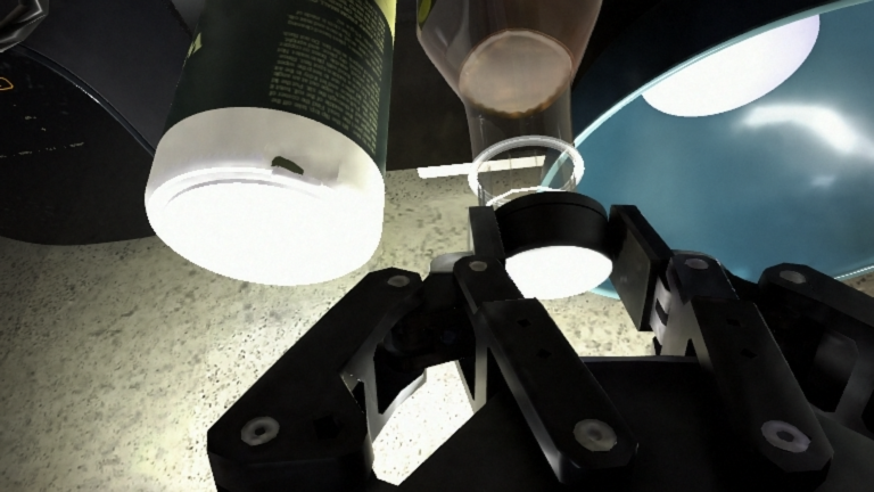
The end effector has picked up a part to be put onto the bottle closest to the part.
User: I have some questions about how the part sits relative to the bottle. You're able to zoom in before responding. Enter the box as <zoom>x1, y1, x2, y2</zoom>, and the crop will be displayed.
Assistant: <zoom>410, 80, 660, 330</zoom>
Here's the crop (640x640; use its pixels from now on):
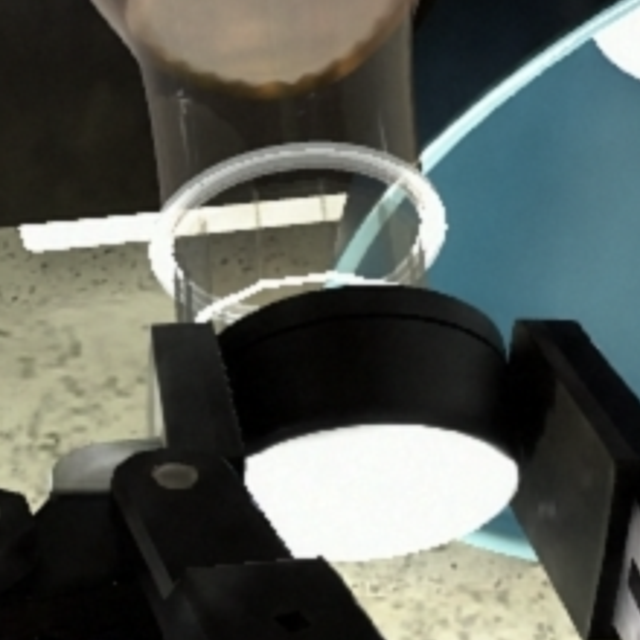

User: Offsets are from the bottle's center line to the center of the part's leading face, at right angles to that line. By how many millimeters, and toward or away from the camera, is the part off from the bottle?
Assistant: 2 mm toward the camera.

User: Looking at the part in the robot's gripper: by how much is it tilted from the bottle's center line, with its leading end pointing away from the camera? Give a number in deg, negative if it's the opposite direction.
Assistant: +1.0

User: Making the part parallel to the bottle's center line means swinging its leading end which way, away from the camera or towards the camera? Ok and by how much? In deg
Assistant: 1.0° towards

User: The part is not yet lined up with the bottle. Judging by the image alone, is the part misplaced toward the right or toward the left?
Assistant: Toward the right

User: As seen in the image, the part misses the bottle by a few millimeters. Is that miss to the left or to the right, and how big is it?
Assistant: To the right, 5 mm
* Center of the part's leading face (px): (345,371)
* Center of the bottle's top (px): (305,347)
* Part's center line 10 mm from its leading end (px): (354,440)
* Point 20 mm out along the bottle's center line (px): (319,486)
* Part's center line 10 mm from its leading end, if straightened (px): (353,441)
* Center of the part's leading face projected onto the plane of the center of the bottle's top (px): (341,335)
